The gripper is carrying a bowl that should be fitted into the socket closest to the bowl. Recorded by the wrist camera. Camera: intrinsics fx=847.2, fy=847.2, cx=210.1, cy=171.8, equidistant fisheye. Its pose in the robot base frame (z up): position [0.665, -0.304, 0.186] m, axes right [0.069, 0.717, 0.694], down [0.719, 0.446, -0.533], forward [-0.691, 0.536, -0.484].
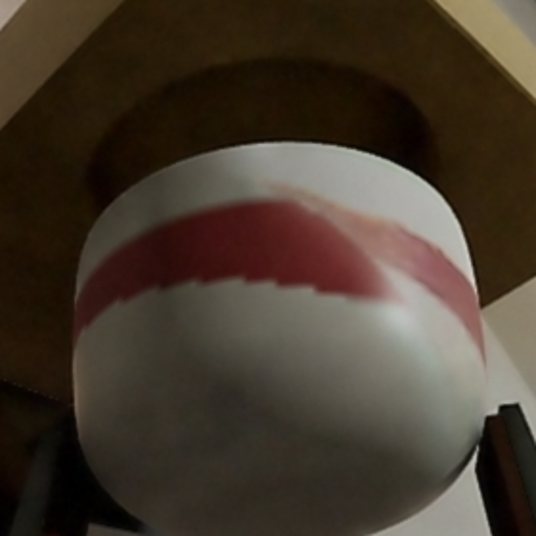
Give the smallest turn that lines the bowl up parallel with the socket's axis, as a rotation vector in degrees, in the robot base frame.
[0, -2, 2]
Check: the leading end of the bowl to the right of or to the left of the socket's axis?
Left
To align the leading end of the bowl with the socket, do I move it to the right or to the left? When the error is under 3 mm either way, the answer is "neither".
neither
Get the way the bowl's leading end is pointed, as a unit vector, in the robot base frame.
[-1.00, 0.04, 0.04]
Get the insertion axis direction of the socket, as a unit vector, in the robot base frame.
[-1.00, 0.00, 0.00]
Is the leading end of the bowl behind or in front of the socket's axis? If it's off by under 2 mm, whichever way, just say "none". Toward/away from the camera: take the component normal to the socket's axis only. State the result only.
none
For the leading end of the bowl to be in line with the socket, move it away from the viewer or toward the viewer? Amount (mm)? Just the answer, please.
0.5 mm toward
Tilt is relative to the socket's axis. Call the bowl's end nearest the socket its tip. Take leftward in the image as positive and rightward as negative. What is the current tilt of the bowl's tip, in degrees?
-3°
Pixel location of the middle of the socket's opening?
(264, 199)
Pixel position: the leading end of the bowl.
(273, 277)
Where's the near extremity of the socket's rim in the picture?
(243, 59)
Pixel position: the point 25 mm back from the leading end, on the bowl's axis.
(280, 386)
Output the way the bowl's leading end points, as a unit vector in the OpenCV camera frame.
[-0.01, -0.72, 0.69]
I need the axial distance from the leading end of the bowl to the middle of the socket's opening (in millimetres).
20.7
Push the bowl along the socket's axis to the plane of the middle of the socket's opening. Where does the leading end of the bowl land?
(261, 201)
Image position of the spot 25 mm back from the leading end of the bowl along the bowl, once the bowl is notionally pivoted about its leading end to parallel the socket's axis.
(288, 386)
